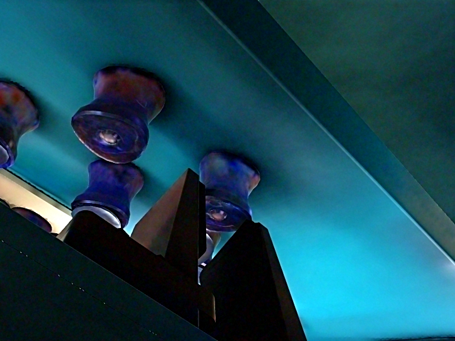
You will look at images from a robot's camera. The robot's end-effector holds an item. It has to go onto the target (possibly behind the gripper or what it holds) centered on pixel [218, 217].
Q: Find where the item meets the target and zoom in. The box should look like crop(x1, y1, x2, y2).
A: crop(90, 90, 310, 310)
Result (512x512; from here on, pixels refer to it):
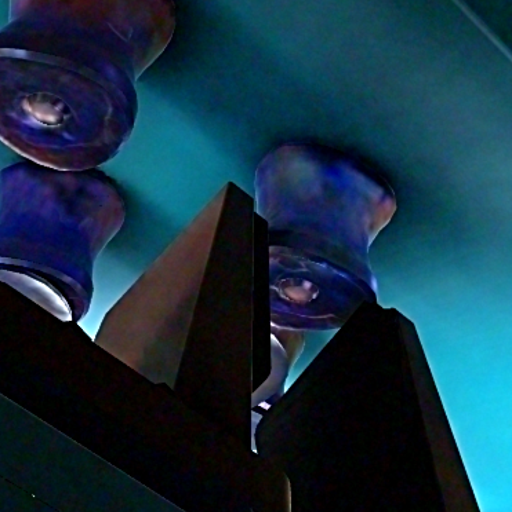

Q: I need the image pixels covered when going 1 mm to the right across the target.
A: 6.5

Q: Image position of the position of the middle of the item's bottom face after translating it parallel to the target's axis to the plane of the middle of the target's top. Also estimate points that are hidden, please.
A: [239, 281]

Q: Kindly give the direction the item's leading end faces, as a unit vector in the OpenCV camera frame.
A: [0.12, -0.55, 0.83]

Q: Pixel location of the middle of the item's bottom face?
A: [218, 360]

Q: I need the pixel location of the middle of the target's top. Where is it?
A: [298, 295]

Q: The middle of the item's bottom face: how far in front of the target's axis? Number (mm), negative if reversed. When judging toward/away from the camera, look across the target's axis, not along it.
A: 0.1

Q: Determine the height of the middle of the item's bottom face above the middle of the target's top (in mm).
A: 13.7 mm

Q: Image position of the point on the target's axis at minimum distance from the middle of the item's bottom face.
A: [280, 375]

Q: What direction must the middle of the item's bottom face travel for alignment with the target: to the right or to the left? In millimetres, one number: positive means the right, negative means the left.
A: 9.2

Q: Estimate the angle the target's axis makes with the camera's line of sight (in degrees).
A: 59°

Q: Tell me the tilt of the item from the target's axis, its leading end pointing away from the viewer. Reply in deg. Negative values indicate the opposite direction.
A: 18

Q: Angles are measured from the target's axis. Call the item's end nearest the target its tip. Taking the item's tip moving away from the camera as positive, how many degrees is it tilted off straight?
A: 18°

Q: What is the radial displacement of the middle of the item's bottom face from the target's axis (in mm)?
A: 9.2 mm
